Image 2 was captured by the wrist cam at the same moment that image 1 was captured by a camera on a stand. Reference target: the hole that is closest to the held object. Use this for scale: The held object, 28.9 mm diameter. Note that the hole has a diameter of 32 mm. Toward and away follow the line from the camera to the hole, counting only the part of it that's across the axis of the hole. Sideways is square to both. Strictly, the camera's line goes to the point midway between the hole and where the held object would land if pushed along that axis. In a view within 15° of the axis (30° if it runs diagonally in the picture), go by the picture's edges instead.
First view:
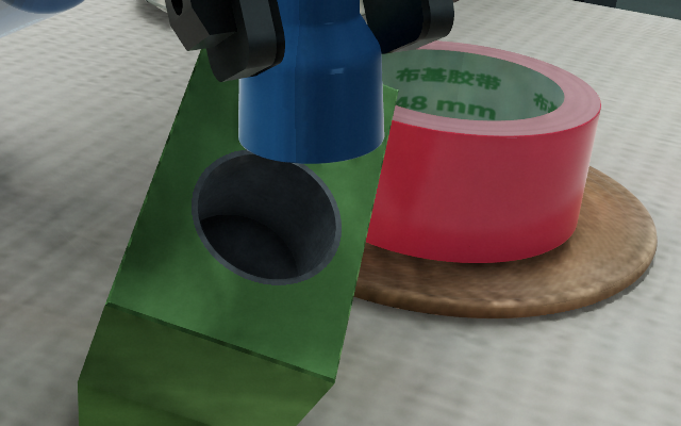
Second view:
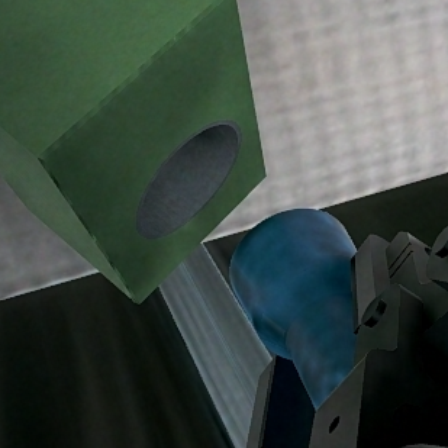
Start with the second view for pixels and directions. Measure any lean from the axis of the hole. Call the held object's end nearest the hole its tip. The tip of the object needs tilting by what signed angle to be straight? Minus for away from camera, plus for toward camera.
+36°
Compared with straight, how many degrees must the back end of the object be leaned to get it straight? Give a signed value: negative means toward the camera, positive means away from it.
+36°
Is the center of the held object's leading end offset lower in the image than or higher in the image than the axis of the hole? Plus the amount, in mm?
Lower, 0.1 mm
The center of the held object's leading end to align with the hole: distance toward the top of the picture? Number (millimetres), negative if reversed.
0.1
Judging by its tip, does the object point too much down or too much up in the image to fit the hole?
up
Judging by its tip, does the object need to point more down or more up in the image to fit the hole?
down
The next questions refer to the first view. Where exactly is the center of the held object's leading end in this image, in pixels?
(311, 137)
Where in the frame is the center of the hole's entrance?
(268, 214)
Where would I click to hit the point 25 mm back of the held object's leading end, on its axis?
(310, 13)
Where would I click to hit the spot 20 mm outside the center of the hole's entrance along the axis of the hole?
(294, 167)
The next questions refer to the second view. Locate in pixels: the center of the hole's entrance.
(191, 180)
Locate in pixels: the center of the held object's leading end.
(290, 261)
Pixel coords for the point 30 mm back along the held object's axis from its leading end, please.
(337, 346)
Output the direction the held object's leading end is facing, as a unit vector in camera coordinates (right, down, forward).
[-0.38, -0.52, 0.76]
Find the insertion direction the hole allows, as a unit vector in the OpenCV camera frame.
[-0.77, -0.59, 0.24]
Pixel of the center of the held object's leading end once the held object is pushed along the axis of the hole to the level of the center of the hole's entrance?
(190, 180)
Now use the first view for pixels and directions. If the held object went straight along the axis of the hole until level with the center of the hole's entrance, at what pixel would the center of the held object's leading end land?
(267, 215)
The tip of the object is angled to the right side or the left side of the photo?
It is angled to the right side.
